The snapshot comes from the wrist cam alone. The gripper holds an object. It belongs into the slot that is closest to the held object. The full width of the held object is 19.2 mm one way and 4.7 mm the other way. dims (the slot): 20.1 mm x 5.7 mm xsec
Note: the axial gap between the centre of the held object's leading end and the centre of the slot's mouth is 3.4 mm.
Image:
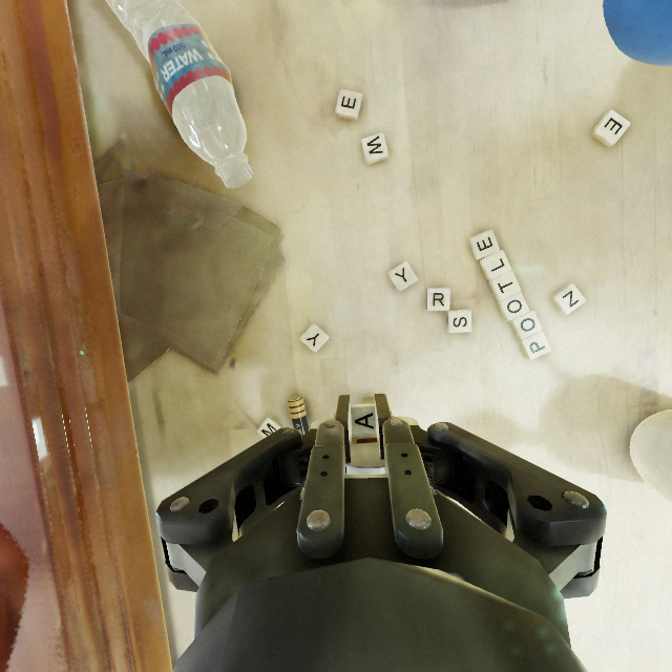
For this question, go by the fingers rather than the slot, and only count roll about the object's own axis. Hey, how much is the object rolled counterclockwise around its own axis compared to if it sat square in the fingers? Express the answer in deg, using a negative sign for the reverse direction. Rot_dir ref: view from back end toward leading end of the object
0.5

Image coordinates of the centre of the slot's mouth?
[373, 440]

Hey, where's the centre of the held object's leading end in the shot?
[364, 435]

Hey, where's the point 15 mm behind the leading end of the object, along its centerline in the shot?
[362, 411]

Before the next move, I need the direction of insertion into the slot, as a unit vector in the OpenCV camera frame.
[0.11, 0.99, 0.08]

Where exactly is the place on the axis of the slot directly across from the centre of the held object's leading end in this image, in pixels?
[372, 434]
